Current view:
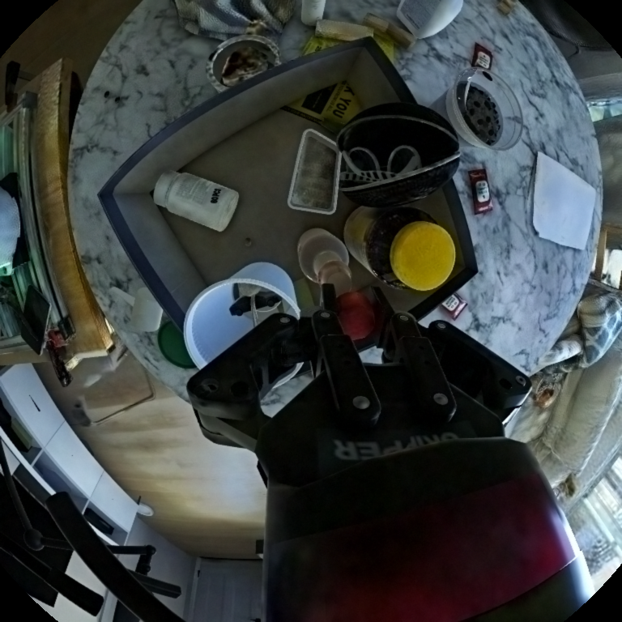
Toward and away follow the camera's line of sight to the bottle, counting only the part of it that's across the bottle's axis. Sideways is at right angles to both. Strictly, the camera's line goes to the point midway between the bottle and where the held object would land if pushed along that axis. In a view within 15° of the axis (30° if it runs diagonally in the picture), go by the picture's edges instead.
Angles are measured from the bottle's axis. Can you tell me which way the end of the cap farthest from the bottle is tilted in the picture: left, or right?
Left
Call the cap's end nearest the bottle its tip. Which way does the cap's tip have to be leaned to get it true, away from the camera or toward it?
Away
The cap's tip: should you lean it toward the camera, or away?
away
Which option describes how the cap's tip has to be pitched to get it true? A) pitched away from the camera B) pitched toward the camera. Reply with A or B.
A
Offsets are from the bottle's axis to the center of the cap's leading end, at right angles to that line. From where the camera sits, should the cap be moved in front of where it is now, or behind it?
in front
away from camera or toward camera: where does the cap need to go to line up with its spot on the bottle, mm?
toward camera, 6.7 mm
